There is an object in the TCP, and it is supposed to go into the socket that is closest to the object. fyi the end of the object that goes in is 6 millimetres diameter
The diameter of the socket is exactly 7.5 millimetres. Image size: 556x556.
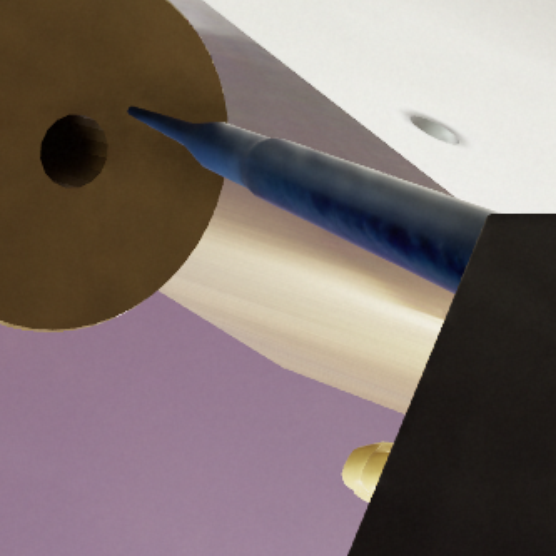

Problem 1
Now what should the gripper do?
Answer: Tilt the object's tail end 5.1 degrees toward the top of the picture, pivoting on its leading end. Move the object 5.4 mm toward the bottom of the picture and 4.1 mm to the near side. Then push it straight in.
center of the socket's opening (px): (74, 151)
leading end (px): (131, 110)
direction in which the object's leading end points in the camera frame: [-0.66, -0.24, 0.71]
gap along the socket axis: 1.9 mm
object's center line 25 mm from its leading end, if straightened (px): (275, 143)
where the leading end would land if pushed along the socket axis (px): (122, 108)
